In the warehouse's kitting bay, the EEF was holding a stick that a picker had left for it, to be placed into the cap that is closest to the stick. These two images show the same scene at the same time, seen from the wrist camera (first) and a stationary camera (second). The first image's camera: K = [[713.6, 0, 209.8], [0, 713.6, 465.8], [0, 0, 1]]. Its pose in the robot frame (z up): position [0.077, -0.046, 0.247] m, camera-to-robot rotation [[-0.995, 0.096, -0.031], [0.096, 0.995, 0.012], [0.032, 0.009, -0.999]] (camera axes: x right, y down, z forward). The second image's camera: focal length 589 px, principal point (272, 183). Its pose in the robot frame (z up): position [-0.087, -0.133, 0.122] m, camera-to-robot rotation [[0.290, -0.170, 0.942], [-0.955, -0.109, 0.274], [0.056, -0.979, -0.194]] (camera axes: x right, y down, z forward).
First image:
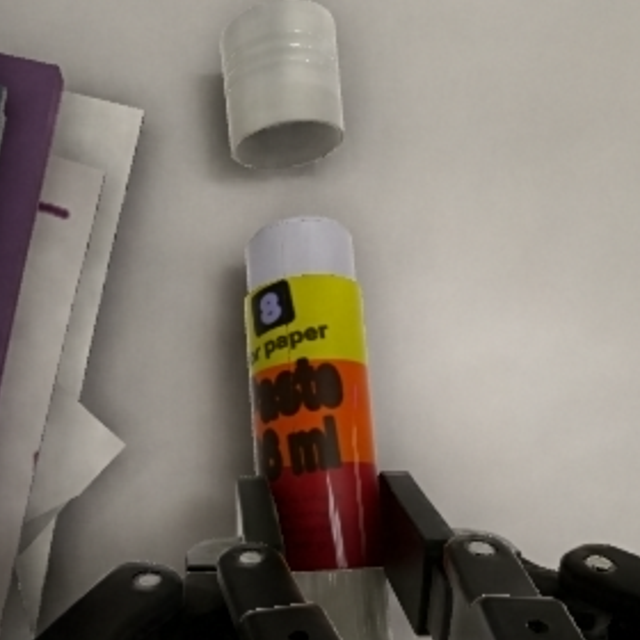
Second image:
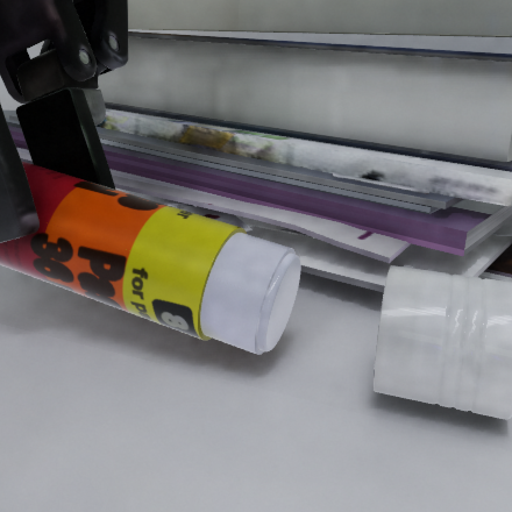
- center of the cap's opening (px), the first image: (287, 146)
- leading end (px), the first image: (297, 237)
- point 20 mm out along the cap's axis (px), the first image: (294, 224)
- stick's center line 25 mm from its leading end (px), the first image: (304, 331)
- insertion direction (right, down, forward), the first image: [-0.10, -1.00, -0.01]
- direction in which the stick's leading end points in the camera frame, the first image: [-0.06, -0.99, 0.13]
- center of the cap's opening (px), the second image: (383, 327)
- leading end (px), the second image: (284, 303)
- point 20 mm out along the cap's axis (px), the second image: (299, 312)
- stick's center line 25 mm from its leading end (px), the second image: (193, 273)
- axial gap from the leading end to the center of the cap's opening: 23.9 mm
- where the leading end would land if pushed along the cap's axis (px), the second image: (383, 320)
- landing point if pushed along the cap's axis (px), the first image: (288, 143)
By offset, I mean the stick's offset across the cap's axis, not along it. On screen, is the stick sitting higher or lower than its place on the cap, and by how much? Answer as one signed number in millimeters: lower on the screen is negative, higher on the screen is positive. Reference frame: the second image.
+1.5 mm
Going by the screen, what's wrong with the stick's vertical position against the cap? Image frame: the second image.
It's high
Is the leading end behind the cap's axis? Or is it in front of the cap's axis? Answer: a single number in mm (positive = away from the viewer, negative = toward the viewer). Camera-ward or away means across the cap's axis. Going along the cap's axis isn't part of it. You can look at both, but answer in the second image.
-0.8
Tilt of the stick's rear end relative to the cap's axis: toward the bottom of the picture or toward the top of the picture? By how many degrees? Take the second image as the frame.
8 degrees up
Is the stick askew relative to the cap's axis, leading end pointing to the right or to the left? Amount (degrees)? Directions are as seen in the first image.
1 degree right
